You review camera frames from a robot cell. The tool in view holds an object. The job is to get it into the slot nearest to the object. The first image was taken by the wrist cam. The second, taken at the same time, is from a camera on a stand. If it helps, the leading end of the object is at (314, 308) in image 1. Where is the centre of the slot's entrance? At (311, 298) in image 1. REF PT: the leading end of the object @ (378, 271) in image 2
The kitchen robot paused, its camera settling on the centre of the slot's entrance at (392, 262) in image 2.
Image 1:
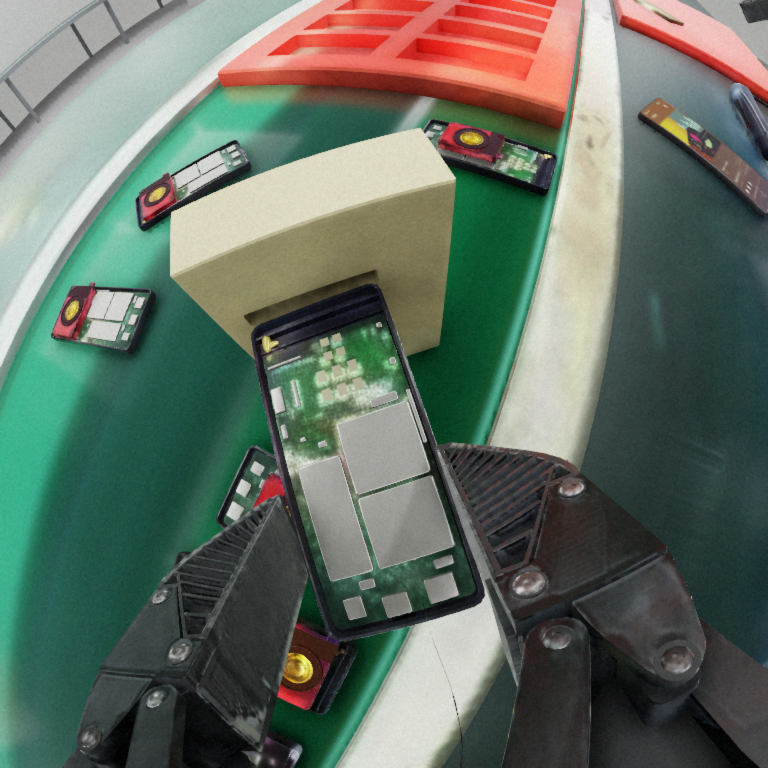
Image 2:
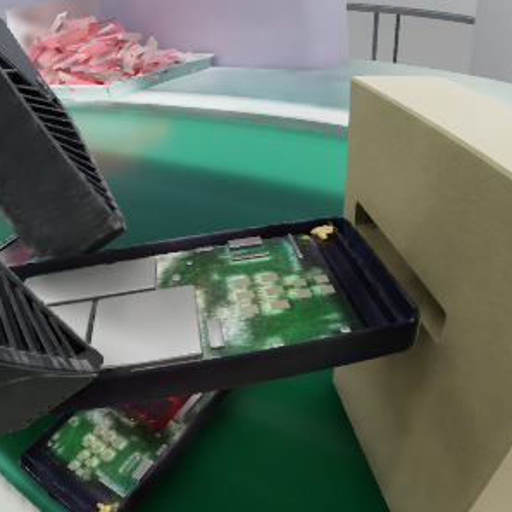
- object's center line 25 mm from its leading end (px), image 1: (331, 369)
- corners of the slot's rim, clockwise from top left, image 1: (242, 315), (377, 268), (379, 282), (252, 326)
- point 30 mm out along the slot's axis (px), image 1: (332, 371)
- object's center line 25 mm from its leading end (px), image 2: (279, 288)
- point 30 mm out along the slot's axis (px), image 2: (271, 282)
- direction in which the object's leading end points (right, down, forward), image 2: [0.95, -0.15, 0.26]
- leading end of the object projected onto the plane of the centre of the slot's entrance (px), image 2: (390, 269)
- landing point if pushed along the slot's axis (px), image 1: (312, 301)

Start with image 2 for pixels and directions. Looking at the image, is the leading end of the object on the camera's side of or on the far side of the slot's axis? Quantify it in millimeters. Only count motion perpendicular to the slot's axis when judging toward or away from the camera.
1.6 mm to the far side

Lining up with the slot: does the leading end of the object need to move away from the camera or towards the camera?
towards

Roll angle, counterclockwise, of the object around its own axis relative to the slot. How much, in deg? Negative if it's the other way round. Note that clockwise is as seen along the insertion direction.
3

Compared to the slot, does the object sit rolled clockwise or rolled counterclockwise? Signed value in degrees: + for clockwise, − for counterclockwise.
-3

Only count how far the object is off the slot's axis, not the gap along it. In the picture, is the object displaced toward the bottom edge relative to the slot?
Yes

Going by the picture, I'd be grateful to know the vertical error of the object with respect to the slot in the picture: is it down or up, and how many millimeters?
Down, 1.7 mm
